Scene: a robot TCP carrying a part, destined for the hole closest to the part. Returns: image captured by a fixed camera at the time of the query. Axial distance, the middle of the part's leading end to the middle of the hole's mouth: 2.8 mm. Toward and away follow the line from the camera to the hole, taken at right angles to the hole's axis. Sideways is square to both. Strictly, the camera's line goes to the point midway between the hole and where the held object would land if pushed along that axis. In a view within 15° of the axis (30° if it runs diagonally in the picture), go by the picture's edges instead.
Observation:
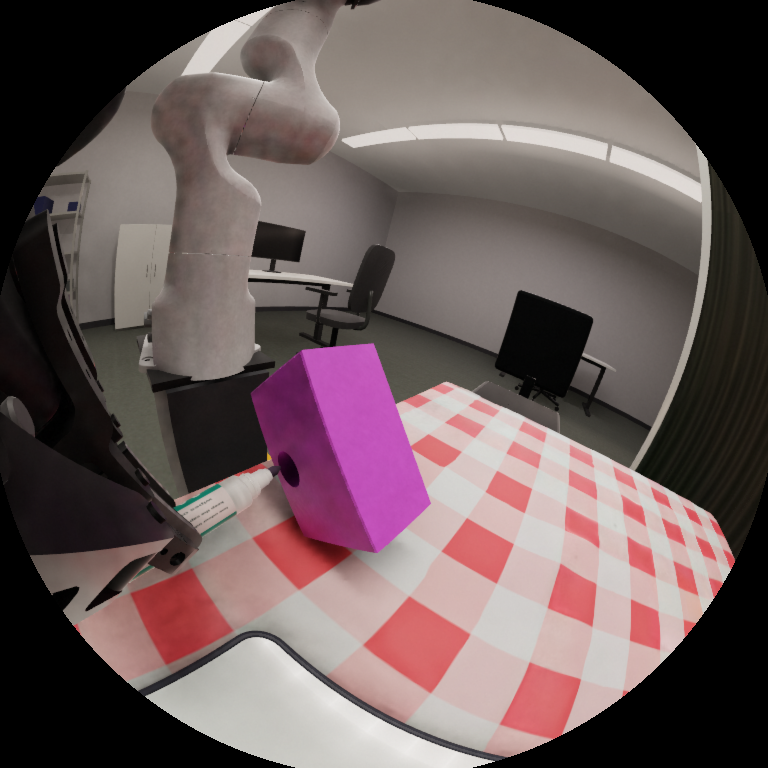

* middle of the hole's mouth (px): (288, 469)
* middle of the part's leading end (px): (280, 466)
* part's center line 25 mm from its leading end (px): (243, 489)
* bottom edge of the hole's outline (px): (296, 487)
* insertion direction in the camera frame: [0.62, -0.16, 0.77]
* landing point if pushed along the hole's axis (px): (284, 465)
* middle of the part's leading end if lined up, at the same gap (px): (283, 471)
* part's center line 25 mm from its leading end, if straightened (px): (238, 483)
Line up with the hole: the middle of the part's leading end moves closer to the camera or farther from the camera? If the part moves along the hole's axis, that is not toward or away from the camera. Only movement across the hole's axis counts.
closer
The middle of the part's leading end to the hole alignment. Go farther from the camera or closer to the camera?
closer
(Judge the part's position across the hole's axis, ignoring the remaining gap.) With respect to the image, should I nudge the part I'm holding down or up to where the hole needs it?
down
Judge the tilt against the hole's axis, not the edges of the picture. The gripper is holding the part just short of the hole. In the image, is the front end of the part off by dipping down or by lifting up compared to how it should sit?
up
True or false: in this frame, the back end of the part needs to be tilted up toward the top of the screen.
True
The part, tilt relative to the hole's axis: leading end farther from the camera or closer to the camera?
farther
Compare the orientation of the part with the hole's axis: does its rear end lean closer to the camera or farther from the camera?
closer
